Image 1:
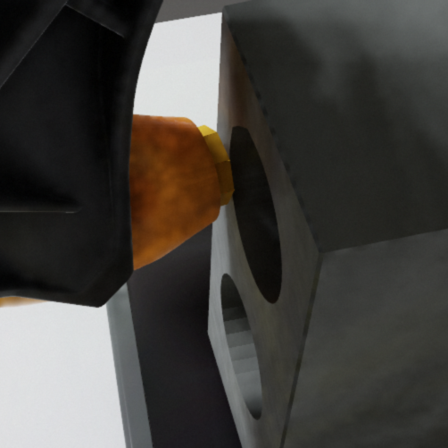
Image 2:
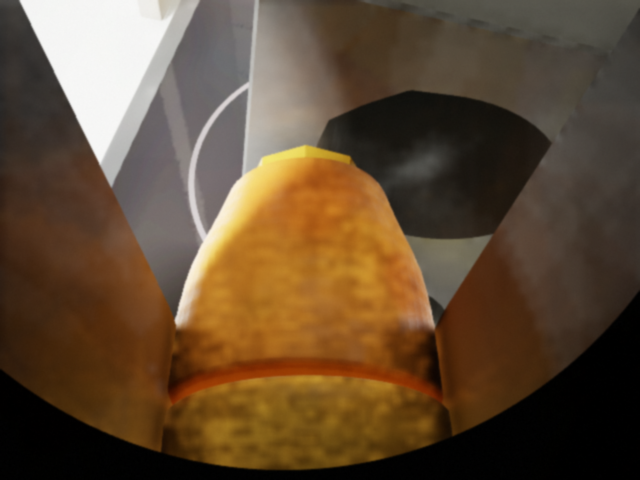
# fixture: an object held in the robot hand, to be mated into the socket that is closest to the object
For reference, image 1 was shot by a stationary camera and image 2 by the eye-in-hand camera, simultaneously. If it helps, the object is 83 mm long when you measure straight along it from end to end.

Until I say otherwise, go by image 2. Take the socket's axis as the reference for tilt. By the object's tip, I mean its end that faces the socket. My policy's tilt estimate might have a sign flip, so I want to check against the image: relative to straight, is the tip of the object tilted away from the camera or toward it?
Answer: The tip is tilted away from the camera.

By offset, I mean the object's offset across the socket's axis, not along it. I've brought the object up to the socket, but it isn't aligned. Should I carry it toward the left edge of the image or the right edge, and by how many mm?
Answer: The right edge, 19 mm

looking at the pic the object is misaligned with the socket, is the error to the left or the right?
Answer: to the left

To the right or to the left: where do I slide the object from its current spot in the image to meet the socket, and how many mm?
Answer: To the right, 19 mm

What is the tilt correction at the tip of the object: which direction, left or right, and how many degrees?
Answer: Right, 9°

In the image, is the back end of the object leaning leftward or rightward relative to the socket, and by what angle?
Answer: Rightward, 9°

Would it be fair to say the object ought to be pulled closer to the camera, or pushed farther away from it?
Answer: pulled

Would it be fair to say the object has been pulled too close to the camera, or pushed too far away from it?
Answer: pushed
